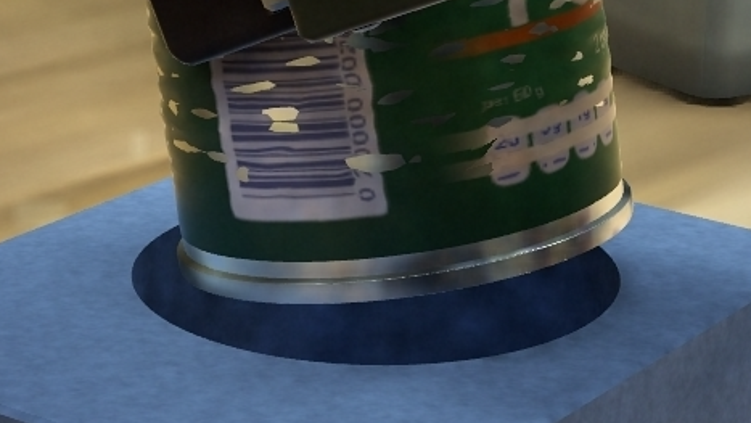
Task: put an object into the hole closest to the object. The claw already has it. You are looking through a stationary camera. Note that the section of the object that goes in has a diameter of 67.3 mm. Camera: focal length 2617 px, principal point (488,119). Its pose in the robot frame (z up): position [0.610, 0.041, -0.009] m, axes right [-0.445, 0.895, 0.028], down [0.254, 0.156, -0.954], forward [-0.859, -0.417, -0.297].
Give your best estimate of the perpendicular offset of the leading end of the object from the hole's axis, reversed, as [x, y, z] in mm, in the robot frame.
[0.0, -4.9, 0.0]
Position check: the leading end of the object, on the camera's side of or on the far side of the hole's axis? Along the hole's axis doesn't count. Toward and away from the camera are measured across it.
camera's side
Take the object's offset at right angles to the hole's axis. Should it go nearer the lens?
No
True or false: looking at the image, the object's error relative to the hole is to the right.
True
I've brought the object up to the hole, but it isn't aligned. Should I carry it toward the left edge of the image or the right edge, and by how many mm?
The left edge, 4.3 mm
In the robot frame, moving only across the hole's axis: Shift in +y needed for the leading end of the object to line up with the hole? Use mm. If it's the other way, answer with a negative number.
-4.9
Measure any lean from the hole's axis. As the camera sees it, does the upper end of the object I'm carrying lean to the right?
No
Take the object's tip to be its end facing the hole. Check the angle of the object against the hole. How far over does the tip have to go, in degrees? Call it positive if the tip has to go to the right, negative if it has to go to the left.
-8.4°
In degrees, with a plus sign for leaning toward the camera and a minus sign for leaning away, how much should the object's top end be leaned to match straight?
+5.3°
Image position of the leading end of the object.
(406,235)
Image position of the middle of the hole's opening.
(377,270)
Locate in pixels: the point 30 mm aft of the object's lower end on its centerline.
(380,37)
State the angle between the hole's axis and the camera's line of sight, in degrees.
69.3 deg
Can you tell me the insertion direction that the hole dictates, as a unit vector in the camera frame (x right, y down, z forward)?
[-0.03, 0.95, 0.30]
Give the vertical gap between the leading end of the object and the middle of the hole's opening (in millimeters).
6.5 mm
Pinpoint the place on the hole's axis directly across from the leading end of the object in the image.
(377,229)
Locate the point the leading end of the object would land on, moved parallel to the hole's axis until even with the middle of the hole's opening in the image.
(405,276)
